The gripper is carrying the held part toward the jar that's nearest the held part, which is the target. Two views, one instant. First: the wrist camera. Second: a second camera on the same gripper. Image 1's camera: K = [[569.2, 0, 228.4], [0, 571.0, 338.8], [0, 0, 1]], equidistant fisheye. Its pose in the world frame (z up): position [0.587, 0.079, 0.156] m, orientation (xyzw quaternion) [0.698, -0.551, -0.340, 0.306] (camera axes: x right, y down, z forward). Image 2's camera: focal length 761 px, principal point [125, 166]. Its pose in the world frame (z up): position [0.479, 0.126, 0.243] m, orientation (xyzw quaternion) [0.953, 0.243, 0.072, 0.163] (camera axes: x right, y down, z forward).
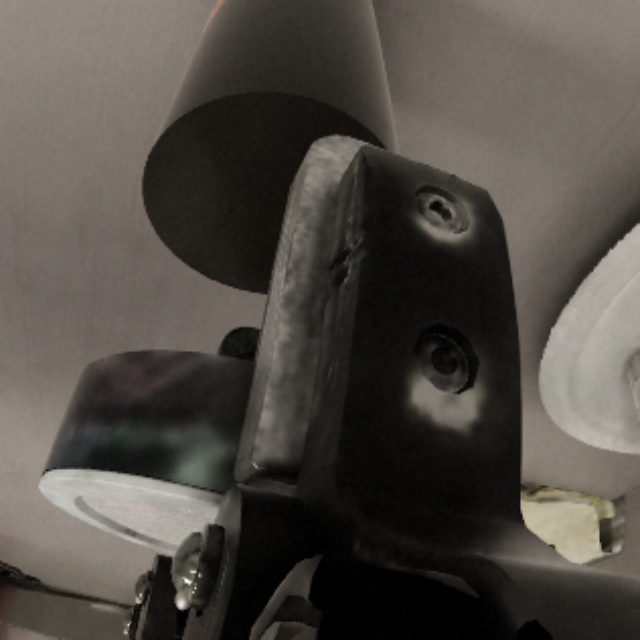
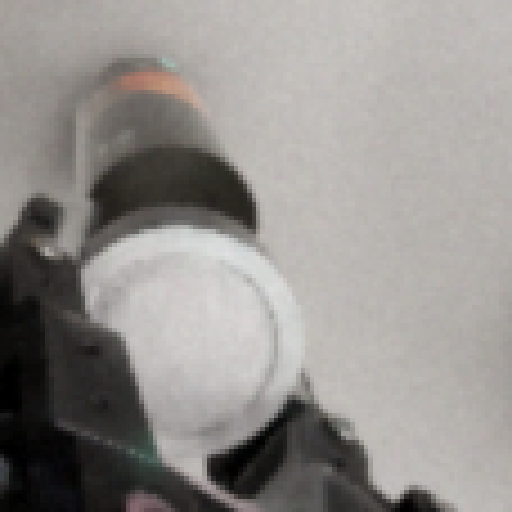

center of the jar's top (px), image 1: [271, 208]
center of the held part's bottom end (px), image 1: [241, 440]
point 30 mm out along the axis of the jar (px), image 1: [248, 375]
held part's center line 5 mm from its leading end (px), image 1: [231, 480]
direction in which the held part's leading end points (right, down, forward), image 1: [0.23, -0.84, 0.48]
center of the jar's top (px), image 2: [168, 231]
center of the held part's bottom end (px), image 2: [173, 315]
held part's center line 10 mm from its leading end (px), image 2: [176, 340]
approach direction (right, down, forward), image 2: [-0.06, -0.35, 0.94]
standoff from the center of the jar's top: 0.0368 m
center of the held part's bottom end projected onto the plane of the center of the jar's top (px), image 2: [153, 227]
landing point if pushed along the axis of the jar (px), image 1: [270, 225]

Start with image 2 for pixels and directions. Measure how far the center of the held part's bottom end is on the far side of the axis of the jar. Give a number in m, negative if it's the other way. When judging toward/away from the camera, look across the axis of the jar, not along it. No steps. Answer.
-0.0019

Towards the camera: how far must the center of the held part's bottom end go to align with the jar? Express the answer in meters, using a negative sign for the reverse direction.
-0.0019

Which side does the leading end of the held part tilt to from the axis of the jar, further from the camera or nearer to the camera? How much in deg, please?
8° further

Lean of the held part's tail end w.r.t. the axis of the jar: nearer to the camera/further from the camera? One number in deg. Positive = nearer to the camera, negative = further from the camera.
8

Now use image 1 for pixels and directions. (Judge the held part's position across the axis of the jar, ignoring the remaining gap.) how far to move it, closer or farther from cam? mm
closer, 3.5 mm

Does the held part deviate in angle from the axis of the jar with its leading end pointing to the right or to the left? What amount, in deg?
5° right
